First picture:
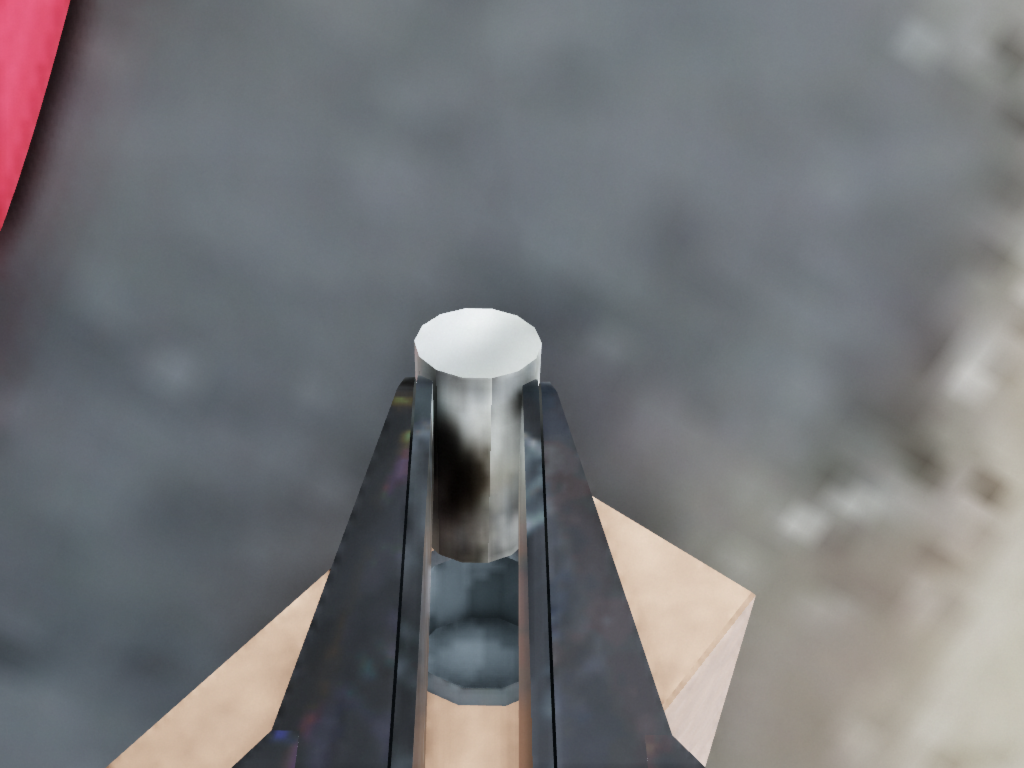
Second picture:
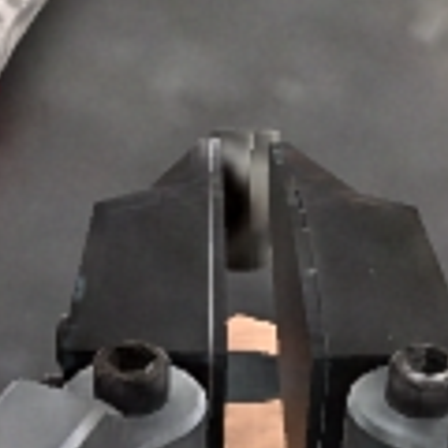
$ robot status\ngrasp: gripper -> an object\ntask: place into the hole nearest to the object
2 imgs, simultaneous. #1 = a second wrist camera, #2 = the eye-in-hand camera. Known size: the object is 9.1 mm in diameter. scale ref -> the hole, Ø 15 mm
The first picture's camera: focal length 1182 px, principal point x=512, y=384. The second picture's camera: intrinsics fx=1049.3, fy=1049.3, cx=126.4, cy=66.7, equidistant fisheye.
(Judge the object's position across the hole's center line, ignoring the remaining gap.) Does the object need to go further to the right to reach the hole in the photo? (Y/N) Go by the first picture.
Y
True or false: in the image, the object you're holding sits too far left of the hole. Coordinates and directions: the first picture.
True
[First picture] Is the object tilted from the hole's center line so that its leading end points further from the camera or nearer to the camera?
nearer
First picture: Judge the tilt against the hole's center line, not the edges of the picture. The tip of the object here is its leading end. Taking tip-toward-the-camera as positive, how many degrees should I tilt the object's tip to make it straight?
-9 degrees
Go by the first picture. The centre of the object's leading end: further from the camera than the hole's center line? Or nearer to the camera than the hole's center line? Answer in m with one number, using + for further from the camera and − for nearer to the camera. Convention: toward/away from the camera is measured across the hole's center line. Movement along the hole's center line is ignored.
-0.0025
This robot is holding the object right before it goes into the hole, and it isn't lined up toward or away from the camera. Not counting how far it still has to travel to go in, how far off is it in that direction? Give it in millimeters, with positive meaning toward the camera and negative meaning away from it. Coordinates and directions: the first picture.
+2.5 mm
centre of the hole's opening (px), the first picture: x=482, y=618
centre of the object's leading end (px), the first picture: x=475, y=523
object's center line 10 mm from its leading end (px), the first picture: x=477, y=425
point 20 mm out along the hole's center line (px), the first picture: x=485, y=474
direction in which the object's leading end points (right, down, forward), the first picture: [-0.03, 0.81, 0.59]
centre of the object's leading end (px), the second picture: x=241, y=265
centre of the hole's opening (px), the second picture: x=243, y=375
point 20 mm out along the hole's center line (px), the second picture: x=246, y=237
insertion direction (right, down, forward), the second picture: [0.01, 0.99, 0.13]
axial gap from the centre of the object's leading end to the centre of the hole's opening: 0.0169 m
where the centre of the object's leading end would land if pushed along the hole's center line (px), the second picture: x=238, y=382
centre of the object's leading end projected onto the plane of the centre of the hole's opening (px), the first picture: x=474, y=641
